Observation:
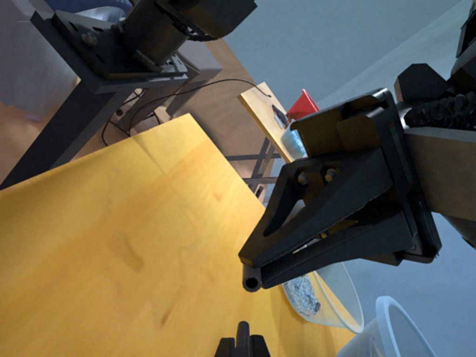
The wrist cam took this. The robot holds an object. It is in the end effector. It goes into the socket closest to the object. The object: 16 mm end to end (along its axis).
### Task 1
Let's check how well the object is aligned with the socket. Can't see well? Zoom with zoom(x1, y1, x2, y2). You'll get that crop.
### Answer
zoom(220, 247, 330, 357)
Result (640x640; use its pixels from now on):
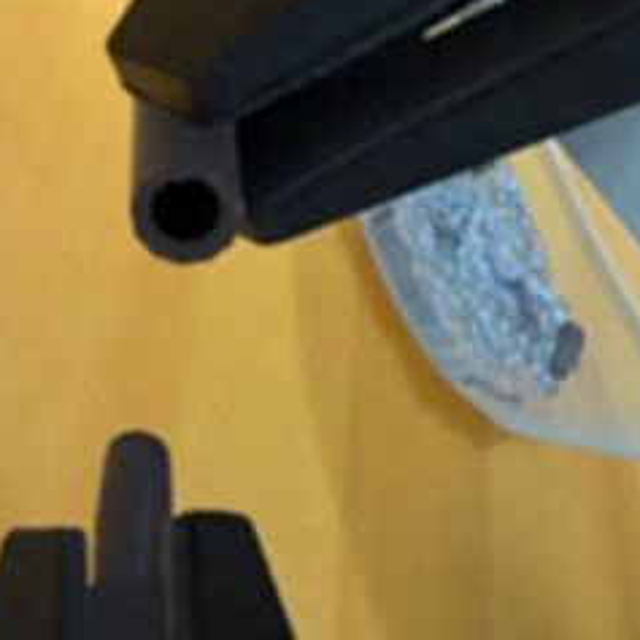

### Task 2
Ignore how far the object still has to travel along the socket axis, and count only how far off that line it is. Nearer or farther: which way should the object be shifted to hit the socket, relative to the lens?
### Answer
Nearer

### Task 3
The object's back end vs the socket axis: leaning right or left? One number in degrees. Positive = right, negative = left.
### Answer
-1

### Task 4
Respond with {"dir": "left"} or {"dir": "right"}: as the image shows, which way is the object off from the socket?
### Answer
{"dir": "left"}

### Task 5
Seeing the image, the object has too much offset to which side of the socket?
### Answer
The left
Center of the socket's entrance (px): [186, 214]
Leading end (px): [137, 459]
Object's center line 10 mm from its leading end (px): [130, 584]
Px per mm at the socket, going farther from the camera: 12.0
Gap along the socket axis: 14.5 mm
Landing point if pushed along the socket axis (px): [143, 316]
